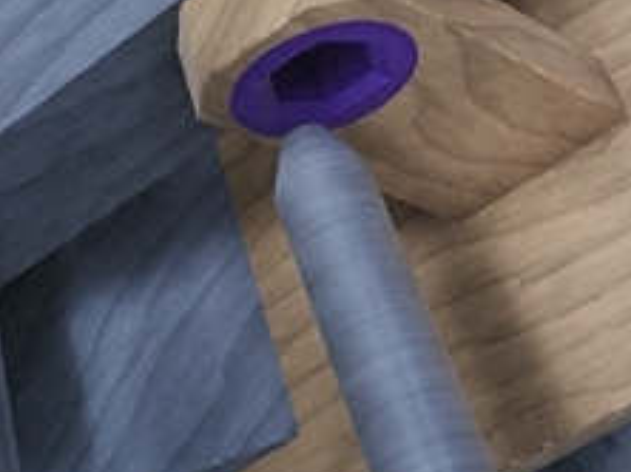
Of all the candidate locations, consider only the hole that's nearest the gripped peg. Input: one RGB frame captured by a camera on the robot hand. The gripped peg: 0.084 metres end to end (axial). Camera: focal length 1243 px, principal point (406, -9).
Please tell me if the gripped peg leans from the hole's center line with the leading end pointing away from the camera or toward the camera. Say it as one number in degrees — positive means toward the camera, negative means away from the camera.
-8.8
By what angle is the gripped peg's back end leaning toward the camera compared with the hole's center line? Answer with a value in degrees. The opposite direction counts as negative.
+8.8
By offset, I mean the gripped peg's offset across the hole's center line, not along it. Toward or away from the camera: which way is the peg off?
Toward the camera
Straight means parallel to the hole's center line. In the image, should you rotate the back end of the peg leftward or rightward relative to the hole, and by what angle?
Leftward, 2.1°
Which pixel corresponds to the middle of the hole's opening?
(325, 79)
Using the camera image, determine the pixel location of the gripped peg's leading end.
(304, 139)
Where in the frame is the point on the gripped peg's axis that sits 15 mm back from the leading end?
(362, 288)
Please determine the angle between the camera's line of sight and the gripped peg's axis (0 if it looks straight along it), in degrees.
52.4
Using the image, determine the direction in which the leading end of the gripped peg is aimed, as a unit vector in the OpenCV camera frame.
[-0.34, -0.66, 0.67]
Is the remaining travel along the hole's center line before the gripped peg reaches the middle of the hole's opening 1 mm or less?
no
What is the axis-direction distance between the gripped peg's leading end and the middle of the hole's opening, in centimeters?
0.60
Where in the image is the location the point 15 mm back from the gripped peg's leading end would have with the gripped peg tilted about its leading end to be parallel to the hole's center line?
(360, 303)
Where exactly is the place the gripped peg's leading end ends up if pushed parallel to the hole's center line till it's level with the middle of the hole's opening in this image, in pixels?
(284, 80)
